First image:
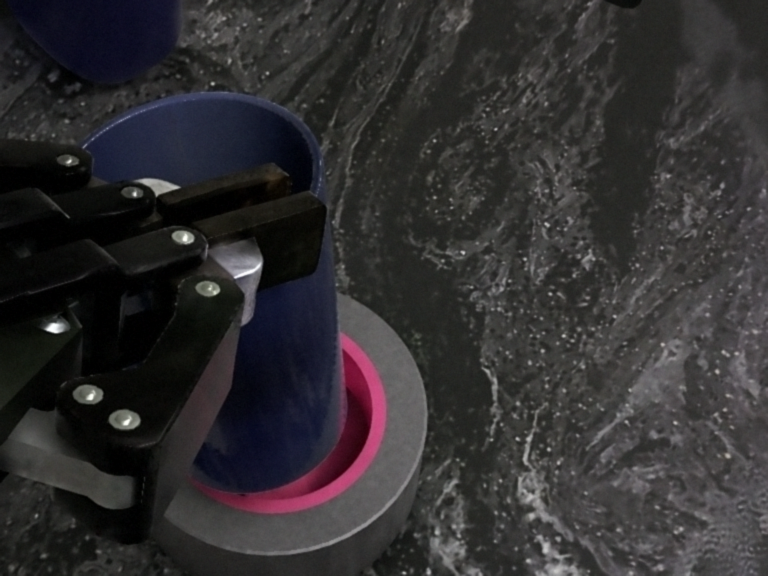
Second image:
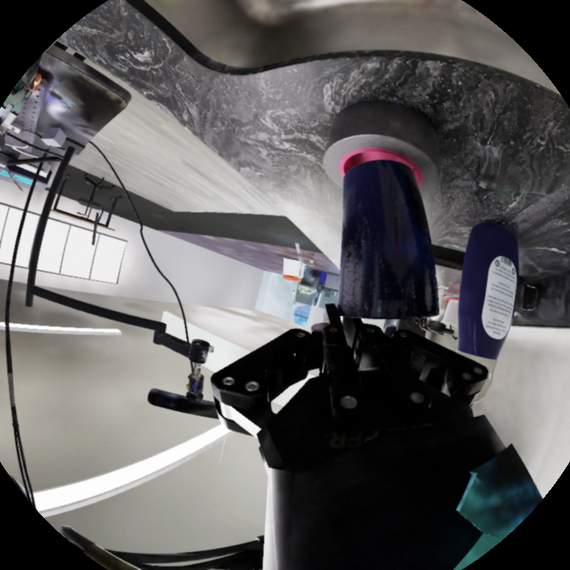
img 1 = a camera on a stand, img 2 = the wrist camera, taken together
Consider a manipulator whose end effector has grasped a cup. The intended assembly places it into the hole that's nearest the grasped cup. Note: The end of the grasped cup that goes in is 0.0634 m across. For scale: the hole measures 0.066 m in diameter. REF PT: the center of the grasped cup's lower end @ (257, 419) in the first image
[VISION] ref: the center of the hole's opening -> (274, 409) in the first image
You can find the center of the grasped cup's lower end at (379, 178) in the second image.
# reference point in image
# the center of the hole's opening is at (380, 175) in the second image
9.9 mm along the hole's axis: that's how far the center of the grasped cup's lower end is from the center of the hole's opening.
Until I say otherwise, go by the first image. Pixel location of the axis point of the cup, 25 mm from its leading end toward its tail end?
(242, 371)

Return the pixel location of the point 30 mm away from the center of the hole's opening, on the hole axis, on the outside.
(273, 365)

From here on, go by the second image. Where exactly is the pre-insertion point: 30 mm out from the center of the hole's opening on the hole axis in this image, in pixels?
(376, 205)

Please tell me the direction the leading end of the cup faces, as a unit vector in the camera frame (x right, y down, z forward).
[0.01, -1.00, 0.05]

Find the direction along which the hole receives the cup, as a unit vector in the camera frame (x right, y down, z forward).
[0.25, -0.97, 0.03]

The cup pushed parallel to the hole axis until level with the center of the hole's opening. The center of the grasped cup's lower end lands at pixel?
(380, 168)

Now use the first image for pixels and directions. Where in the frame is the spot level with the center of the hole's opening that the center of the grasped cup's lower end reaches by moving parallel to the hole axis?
(258, 433)

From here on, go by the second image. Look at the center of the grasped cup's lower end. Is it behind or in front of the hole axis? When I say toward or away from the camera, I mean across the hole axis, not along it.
In front

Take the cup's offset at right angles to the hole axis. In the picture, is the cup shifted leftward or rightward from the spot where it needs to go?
It's shifted leftward.

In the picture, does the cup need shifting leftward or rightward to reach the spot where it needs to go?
It needs shifting rightward.

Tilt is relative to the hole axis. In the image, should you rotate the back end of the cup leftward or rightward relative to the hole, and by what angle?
Leftward, 14°

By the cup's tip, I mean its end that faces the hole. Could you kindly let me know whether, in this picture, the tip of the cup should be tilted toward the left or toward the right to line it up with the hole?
The tip should be tilted toward the right.
